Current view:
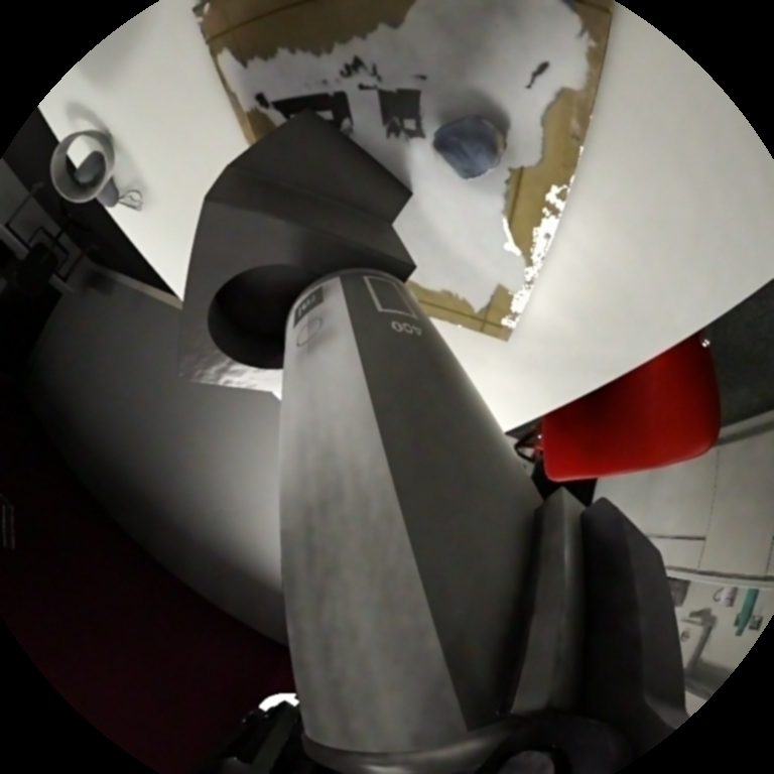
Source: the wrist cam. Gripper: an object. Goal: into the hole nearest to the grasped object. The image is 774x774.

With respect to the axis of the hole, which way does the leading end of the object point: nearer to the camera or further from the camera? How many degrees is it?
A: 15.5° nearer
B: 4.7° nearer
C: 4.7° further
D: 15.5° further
D

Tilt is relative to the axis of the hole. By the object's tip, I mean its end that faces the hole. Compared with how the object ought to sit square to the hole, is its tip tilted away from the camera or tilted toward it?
Away from the camera

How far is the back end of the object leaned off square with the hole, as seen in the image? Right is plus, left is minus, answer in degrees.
-2.5°

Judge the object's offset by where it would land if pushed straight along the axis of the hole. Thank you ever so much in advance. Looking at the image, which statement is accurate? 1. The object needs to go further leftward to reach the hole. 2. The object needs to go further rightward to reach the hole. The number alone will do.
1

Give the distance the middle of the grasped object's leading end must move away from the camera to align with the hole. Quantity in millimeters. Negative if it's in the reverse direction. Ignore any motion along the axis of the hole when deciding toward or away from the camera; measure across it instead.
-5.7

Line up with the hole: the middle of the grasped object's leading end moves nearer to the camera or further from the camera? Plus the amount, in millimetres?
5.7 mm nearer

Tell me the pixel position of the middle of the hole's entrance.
(277, 324)

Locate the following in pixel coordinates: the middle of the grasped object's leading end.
(355, 335)

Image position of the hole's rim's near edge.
(262, 265)

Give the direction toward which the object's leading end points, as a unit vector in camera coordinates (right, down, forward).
[-0.21, -0.64, 0.74]

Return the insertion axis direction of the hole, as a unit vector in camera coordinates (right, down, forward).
[-0.25, -0.81, 0.53]

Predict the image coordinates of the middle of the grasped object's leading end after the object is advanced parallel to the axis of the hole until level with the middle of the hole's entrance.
(352, 321)

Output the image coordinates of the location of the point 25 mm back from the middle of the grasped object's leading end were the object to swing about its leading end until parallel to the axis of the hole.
(367, 377)
